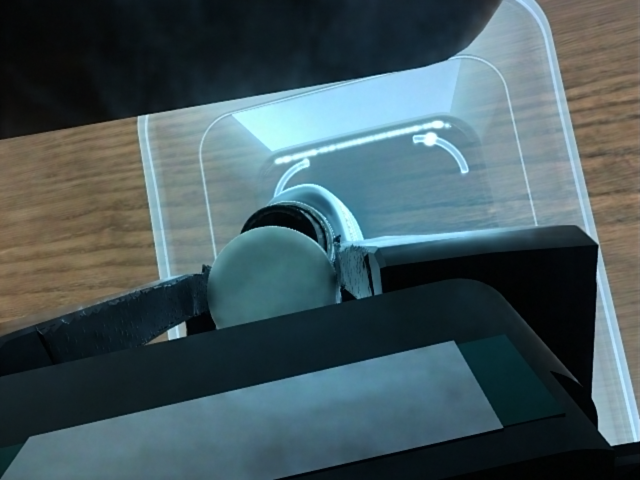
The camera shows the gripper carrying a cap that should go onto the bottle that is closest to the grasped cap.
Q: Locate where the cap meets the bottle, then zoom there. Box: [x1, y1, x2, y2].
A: [140, 170, 430, 460]
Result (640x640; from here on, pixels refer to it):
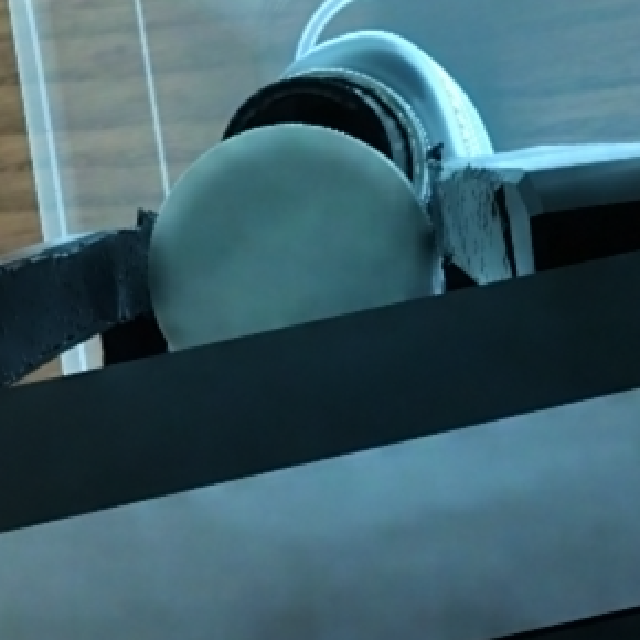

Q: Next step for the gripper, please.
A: Swing the cap's tail end 9° left, pivoting on its leading end. Move the cap 6 mm left and 11 mm up in the image. Then guide it straight on.

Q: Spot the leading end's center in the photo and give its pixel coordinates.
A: (306, 261)

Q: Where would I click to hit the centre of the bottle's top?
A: (302, 166)

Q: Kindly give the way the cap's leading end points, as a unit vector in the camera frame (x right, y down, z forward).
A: [0.03, 0.06, 1.00]

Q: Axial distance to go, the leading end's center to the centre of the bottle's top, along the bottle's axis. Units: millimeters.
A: 19 mm

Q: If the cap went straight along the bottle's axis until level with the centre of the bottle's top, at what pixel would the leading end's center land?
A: (345, 252)

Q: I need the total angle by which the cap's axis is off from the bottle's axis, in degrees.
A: 9°

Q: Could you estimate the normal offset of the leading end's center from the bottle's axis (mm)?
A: 13 mm
